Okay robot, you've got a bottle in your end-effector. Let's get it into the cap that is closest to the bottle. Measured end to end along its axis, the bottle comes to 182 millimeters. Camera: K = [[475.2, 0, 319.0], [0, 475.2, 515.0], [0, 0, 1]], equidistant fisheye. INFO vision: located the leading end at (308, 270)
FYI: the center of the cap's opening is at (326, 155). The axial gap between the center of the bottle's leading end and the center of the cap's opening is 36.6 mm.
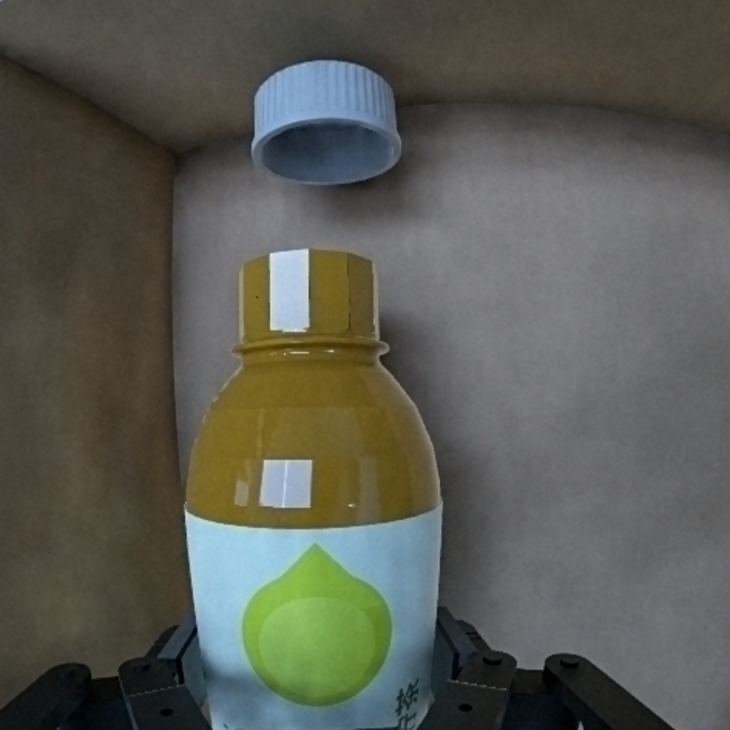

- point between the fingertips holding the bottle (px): (317, 638)
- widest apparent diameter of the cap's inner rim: 133 px
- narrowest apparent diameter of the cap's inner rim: 60 px
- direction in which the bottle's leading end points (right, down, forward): [-0.02, -0.97, -0.23]
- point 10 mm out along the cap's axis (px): (328, 185)
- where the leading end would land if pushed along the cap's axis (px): (304, 150)
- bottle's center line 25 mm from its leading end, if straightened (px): (311, 363)

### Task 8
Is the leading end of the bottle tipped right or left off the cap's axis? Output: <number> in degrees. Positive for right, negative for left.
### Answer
1

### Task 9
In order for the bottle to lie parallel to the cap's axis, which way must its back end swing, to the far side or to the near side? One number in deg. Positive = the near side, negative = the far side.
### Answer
-1

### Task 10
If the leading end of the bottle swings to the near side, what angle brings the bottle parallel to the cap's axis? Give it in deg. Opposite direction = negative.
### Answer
1

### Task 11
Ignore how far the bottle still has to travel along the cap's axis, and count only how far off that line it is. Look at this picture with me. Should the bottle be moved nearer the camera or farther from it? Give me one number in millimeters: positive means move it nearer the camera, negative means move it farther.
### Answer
-3 mm
